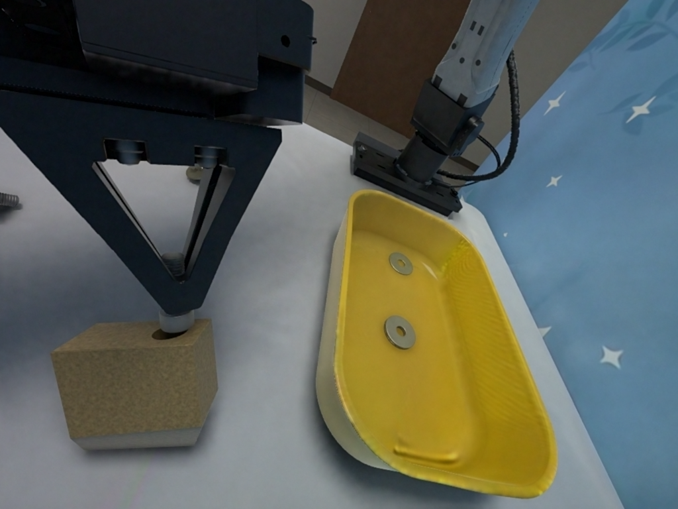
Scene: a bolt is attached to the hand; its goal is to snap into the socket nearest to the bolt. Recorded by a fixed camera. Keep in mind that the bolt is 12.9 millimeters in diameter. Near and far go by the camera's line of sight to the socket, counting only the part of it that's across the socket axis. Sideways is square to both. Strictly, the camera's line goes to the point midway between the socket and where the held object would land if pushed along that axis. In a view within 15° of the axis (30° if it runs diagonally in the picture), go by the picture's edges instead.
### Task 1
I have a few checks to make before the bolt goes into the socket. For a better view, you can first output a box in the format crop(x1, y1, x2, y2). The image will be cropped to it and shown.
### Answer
crop(110, 240, 250, 380)
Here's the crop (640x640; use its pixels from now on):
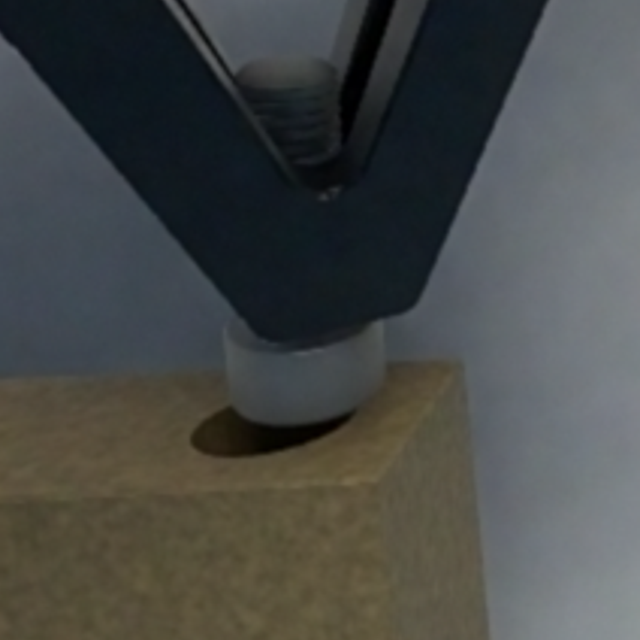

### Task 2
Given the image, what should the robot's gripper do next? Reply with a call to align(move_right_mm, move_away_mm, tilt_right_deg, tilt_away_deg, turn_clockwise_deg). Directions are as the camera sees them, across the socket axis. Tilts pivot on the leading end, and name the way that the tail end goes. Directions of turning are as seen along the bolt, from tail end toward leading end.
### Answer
align(-3.0, -0.2, -2, 8, 0)
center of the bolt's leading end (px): (310, 389)
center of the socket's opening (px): (276, 420)
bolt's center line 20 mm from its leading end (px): (295, 200)
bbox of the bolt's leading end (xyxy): [230, 353, 385, 429]
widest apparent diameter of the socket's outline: 173 px
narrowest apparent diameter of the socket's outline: 60 px
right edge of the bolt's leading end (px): (385, 376)
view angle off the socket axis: 65.9 degrees
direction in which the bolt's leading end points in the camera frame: [-0.11, 0.94, 0.31]
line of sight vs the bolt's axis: 58.7 degrees
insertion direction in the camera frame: [-0.01, 0.98, 0.21]
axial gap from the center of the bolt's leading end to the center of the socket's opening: 2 mm
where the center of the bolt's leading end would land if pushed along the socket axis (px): (312, 411)
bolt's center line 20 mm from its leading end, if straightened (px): (285, 191)
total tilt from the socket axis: 8.3 degrees
